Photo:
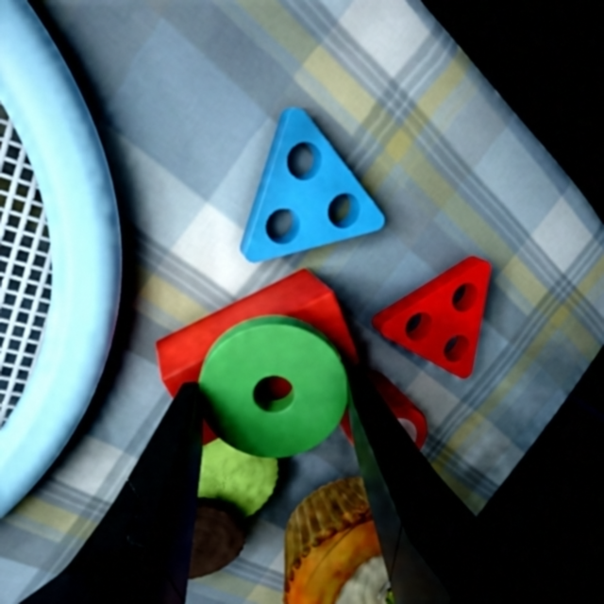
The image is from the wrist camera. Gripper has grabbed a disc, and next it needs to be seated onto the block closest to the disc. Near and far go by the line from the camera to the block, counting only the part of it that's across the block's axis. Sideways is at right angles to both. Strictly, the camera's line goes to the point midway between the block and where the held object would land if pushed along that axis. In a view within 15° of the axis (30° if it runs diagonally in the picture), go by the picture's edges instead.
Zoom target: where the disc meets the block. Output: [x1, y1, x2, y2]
[100, 170, 470, 540]
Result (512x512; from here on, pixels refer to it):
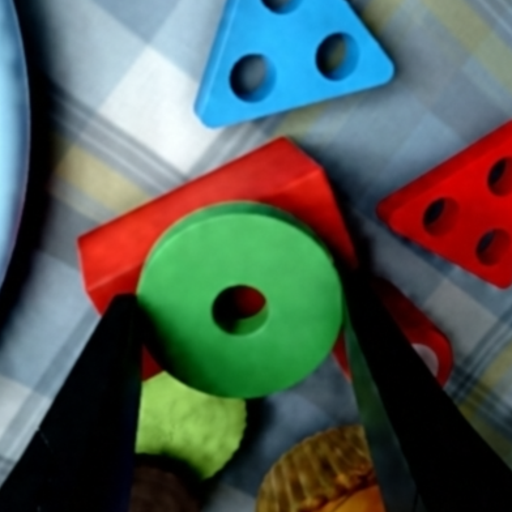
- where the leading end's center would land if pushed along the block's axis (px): [232, 279]

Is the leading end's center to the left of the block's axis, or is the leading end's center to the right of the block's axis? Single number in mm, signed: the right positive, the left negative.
0.0
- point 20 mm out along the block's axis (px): [256, 321]
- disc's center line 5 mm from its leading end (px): [240, 304]
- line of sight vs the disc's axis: 27°

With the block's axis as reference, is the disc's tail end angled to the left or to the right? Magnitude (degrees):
13° left

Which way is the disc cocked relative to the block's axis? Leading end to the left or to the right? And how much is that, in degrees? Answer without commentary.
13° right
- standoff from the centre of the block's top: 7.2 mm
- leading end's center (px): [240, 293]
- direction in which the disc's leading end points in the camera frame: [-0.05, -0.32, 0.95]
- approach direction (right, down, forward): [-0.31, -0.33, 0.89]

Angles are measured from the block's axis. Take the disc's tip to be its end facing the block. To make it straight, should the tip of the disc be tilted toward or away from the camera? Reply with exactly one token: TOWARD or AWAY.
TOWARD

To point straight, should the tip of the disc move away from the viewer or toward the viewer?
toward
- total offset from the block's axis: 0.4 mm
